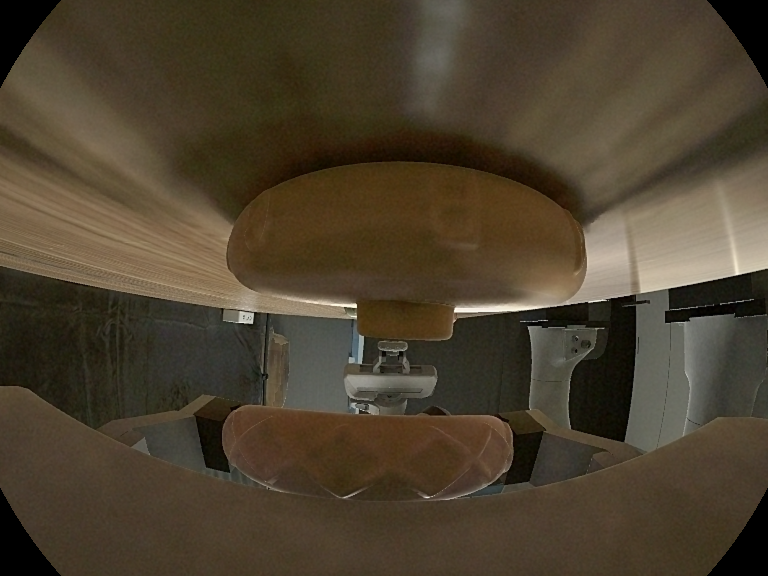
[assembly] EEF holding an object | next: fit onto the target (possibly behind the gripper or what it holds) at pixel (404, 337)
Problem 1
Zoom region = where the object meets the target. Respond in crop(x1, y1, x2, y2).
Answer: crop(180, 226, 530, 576)
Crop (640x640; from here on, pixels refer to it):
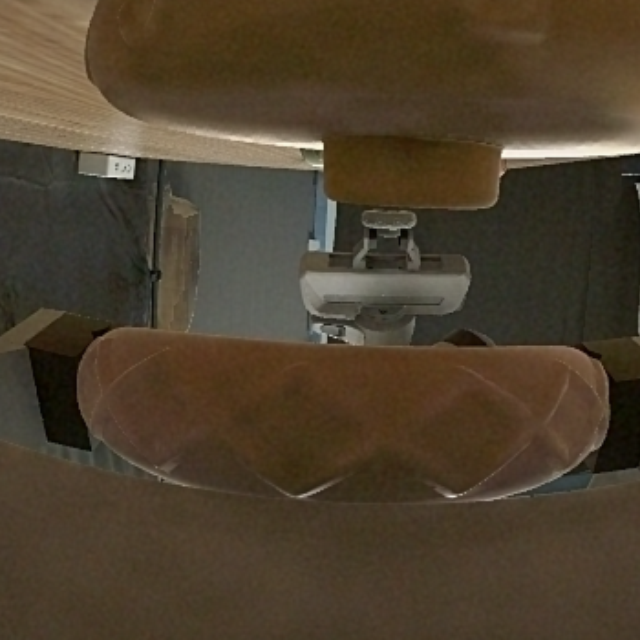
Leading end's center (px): (345, 350)
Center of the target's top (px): (409, 204)
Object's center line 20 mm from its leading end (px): (341, 477)
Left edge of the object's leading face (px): (130, 328)
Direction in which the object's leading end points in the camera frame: [0.03, -0.90, 0.44]
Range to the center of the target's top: 8.1 cm
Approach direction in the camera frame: [0.05, -0.99, 0.13]
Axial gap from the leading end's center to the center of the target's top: 22.9 mm
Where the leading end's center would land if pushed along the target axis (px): (353, 201)
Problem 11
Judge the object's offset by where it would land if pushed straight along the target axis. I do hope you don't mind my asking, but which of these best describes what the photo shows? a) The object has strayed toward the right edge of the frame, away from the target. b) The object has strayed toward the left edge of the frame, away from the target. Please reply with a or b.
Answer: b
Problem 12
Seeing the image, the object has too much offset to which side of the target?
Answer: The left
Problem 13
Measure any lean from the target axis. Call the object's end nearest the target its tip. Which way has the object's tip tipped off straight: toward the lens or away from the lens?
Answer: Away from the lens, by 19°.
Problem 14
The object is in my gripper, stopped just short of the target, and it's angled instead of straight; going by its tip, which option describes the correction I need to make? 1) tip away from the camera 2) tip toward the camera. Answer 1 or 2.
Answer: 2
